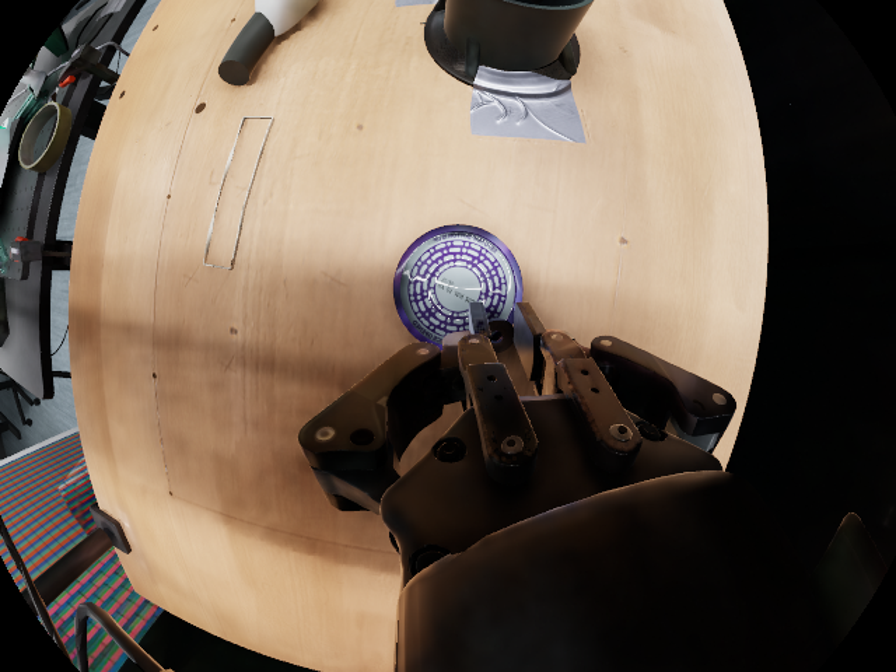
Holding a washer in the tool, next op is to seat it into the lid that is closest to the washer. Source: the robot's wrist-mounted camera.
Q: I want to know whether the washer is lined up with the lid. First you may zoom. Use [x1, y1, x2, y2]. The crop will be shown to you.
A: [330, 190, 630, 490]
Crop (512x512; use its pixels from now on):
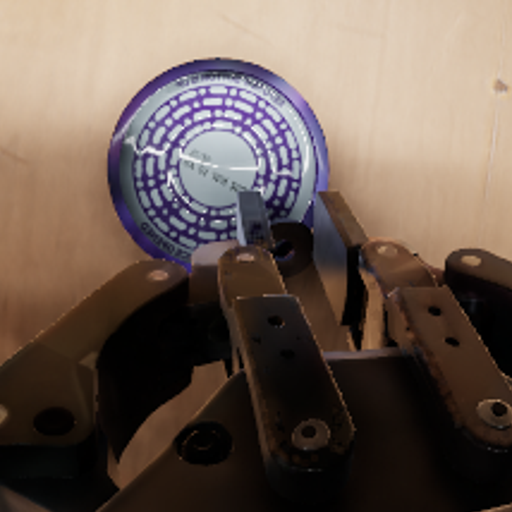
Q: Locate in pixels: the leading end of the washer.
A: [282, 247]
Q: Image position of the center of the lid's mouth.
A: [219, 168]
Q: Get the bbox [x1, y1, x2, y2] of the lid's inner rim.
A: [119, 69, 317, 267]
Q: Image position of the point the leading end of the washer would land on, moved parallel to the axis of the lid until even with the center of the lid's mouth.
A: [279, 245]
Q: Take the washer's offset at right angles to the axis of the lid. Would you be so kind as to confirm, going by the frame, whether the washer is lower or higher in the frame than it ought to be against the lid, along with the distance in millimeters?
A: Lower, 23.0 mm
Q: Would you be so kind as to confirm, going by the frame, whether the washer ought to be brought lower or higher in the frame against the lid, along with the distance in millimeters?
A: Higher, 23.0 mm
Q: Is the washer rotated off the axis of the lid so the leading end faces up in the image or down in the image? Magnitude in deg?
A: Can't tell exactly from this view: somewhere between 53 deg up and 26 deg down. A closer look or another angle would help.
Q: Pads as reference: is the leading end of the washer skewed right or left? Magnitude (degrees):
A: Unclear from this view: probably between 23 deg left and 56 deg right. A closer look or another angle would help.
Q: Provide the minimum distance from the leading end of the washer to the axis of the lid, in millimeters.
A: 29.4
